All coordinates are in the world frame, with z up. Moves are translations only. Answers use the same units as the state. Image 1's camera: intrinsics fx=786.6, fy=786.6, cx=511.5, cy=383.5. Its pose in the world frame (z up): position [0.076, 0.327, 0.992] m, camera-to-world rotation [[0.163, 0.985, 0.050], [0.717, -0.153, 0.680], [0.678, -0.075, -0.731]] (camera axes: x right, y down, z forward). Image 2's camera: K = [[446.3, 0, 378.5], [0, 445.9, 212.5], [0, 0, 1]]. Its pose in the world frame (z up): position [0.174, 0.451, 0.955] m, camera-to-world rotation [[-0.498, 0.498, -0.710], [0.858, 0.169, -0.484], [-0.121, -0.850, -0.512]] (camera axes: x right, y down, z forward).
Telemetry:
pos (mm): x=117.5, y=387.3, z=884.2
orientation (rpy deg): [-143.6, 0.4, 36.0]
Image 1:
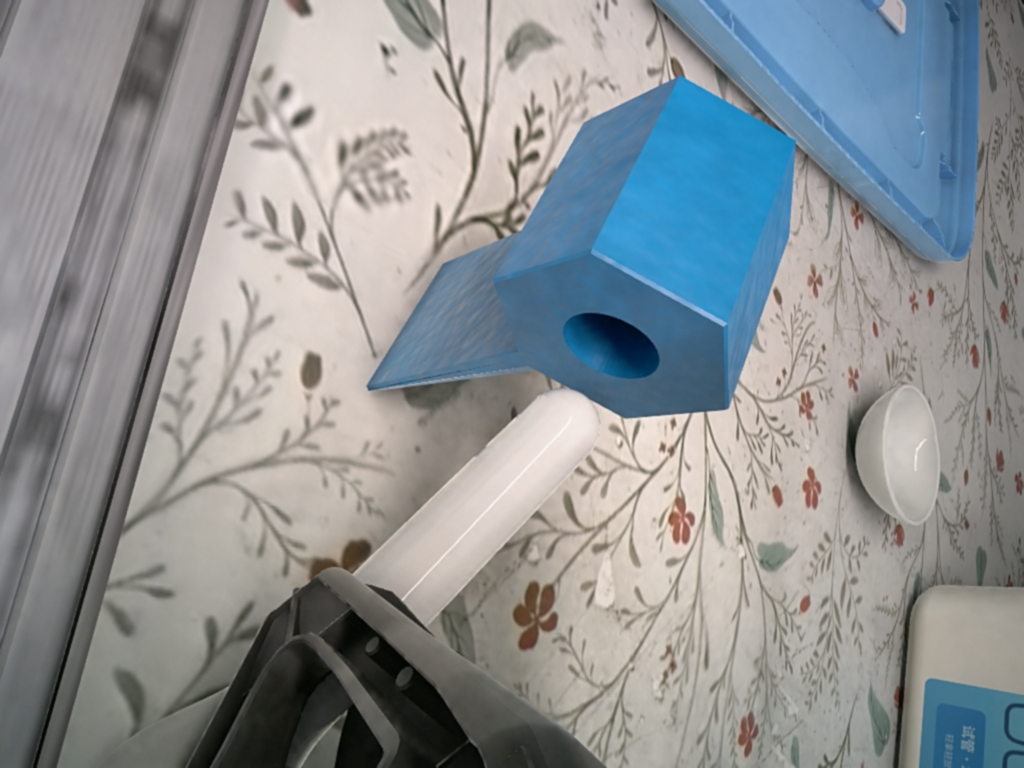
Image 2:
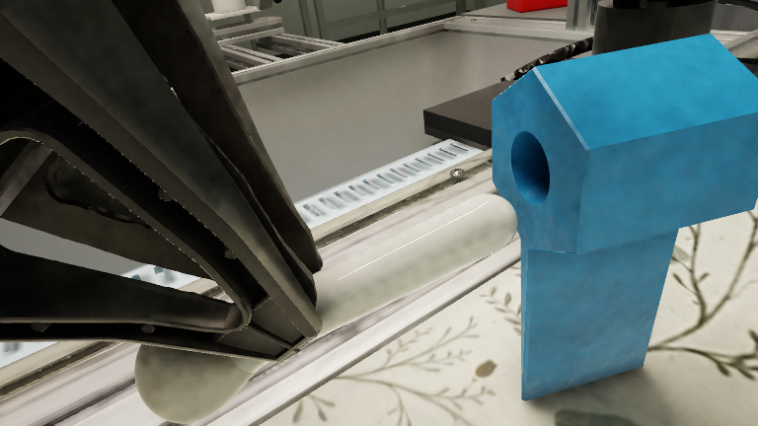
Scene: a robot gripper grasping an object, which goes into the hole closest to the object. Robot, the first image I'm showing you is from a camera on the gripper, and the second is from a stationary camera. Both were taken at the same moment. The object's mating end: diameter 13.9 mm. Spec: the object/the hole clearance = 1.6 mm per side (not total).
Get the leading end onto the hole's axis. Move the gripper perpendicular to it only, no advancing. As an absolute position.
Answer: x=113.3, y=383.4, z=890.4
